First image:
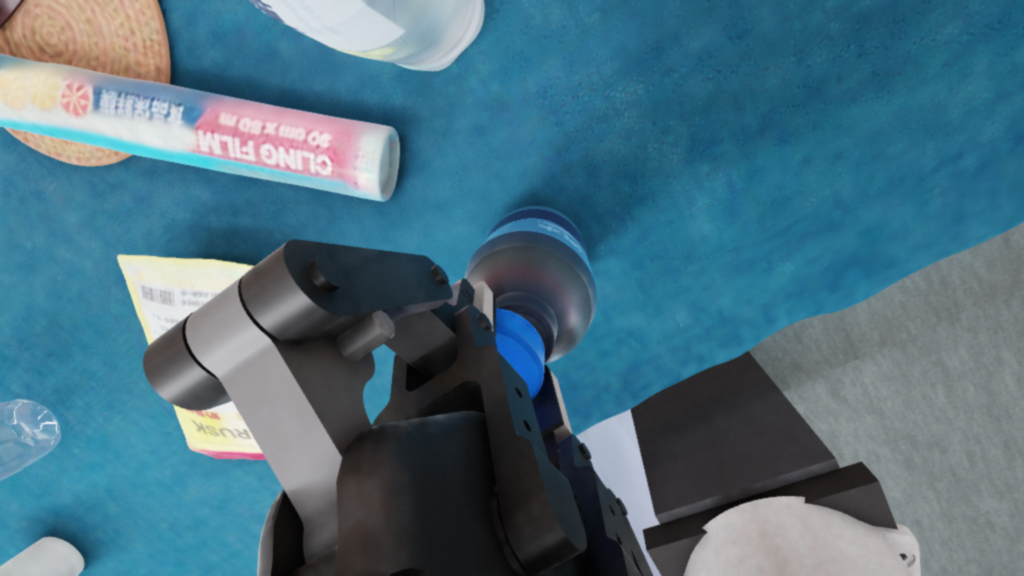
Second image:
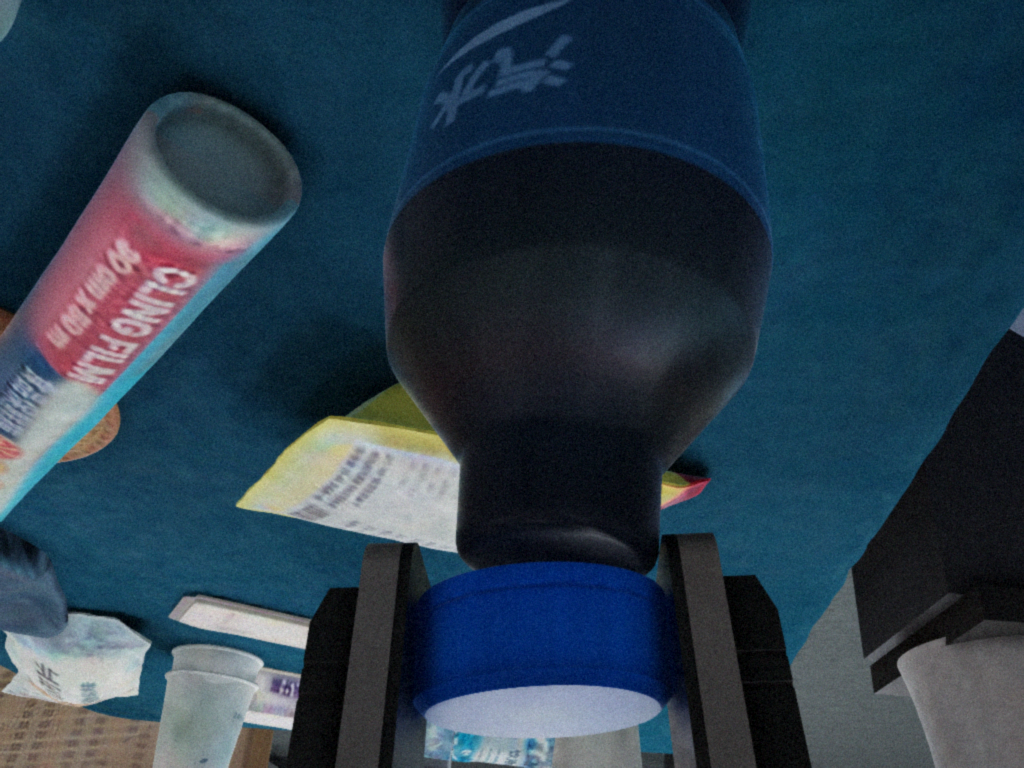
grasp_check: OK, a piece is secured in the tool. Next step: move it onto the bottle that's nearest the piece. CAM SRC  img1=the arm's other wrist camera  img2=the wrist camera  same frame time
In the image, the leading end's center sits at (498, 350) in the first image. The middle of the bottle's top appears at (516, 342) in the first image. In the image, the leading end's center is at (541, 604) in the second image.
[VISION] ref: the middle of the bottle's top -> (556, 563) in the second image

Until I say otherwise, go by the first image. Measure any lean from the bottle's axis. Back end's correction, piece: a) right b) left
b
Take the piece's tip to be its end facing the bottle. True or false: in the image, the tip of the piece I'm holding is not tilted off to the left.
False
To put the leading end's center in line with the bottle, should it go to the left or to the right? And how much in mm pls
5.6 mm right
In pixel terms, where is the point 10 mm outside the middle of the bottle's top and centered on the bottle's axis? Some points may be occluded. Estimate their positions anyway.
(513, 355)
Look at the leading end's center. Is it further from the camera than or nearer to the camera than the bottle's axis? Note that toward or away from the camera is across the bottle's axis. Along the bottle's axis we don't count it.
Further
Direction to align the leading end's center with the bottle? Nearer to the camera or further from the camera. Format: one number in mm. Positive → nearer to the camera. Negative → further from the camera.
3.0
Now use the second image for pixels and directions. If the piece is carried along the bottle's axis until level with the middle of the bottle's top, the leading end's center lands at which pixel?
(542, 578)
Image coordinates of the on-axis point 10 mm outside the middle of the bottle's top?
(552, 636)
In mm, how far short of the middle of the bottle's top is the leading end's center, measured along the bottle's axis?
3.7 mm
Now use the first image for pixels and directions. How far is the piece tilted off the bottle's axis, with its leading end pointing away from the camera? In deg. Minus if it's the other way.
-3
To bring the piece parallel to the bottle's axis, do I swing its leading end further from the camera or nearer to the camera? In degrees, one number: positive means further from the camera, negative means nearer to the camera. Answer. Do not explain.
3
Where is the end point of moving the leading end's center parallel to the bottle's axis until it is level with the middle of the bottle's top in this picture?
(499, 345)
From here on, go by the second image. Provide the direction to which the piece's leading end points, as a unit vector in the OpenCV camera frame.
[-0.02, -0.84, 0.55]
